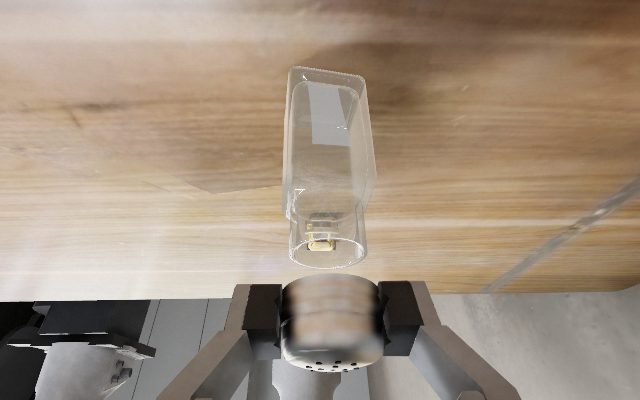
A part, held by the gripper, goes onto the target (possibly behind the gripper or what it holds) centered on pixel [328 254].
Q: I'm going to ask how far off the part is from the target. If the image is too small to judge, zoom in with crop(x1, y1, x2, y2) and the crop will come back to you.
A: crop(190, 160, 430, 400)
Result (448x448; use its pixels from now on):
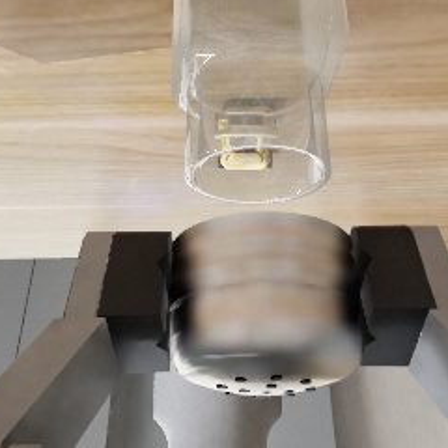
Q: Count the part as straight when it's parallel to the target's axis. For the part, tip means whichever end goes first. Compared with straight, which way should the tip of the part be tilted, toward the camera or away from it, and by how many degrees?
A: Toward the camera, 5°
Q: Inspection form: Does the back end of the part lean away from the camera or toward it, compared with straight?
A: The back end leans 5° toward the camera.
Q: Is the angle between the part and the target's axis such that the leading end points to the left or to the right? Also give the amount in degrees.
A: 0°
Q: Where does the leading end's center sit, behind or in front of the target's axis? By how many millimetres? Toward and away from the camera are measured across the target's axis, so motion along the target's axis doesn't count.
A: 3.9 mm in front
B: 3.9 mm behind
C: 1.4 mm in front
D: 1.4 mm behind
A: A
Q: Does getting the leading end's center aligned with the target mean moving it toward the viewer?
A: No
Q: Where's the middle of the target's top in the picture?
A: [258, 176]
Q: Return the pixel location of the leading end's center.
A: [261, 251]
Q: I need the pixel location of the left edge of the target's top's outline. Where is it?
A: [183, 179]
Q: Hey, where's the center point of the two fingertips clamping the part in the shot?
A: [260, 243]
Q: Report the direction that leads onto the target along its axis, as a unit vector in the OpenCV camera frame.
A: [-0.02, -0.82, 0.57]
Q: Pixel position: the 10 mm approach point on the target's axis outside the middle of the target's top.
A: [259, 224]
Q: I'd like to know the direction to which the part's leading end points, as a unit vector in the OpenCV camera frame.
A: [-0.01, -0.77, 0.64]
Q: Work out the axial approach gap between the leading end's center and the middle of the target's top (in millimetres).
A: 16.6 mm
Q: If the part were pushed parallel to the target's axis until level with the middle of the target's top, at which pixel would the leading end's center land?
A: [258, 168]
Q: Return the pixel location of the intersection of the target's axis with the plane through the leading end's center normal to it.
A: [261, 258]
